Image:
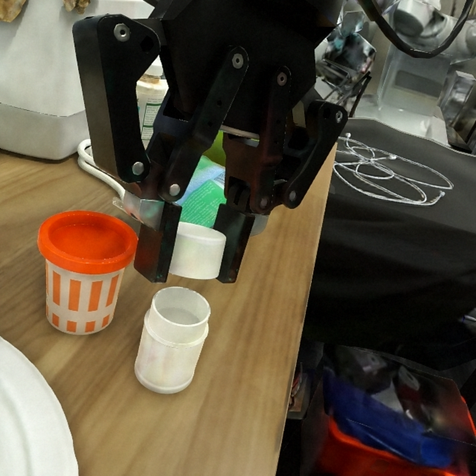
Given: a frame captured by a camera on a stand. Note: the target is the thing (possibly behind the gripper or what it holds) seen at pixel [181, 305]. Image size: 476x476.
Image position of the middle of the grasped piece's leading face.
[185, 268]

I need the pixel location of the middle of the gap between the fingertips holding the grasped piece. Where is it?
[184, 278]

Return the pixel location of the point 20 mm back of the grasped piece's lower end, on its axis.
[194, 228]

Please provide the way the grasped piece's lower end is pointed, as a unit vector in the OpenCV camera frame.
[-0.22, 0.96, 0.17]

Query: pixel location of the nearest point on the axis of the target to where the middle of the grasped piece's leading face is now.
[189, 275]

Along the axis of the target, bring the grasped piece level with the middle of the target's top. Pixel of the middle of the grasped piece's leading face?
[178, 298]

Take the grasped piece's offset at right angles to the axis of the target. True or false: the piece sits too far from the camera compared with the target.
True

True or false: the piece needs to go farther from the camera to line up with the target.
False

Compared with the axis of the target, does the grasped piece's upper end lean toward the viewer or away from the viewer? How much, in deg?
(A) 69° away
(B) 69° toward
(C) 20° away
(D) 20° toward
C

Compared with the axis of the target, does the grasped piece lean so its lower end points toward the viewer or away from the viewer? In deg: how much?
toward, 20°
